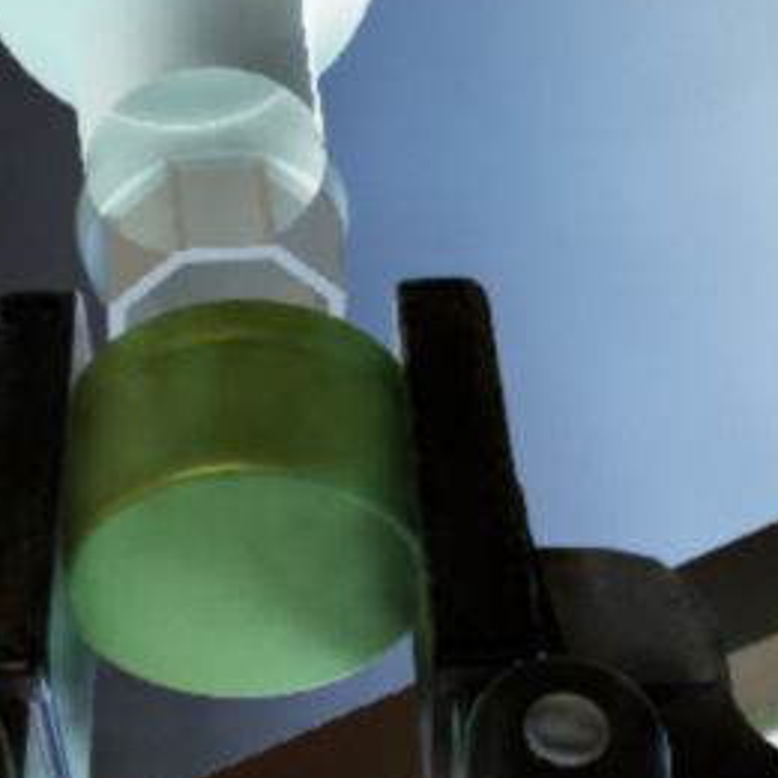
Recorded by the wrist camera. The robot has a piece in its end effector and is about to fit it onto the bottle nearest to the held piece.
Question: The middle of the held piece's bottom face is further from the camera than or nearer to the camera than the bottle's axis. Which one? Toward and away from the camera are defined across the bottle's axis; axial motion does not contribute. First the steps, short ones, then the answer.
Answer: Leading end at (242, 427), bottle at (226, 336)
Gap along the axis ≈ 19.3 mm
Pushed straight on, it lands at (221, 262)
Its miss has a component of 74.3 px nearer to the camera
Scale that way ≈ 8.36 px/mm
Offset = 74.3 / 8.36 = 8.9 mm
=> nearer
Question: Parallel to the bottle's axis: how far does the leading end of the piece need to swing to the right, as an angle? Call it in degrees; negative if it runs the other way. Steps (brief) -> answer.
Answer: Leading end at (242, 427)
10 mm back along its center line: (244, 527)
If it were straight, that would be at (255, 527)
The difference has a component of 11.0 px to the left
At about 13.63 px/mm, that's 11.0 / 13.63 = 0.8 mm
Its back end leans asin(0.8 / 10) = 5° that way, so its leading end points to the right
=> -5
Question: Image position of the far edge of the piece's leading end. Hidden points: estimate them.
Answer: (256, 540)
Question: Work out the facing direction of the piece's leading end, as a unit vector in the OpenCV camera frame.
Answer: [-0.01, -0.68, 0.73]
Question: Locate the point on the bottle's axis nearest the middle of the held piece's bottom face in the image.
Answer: (247, 501)
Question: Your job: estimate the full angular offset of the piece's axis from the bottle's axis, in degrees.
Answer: 5
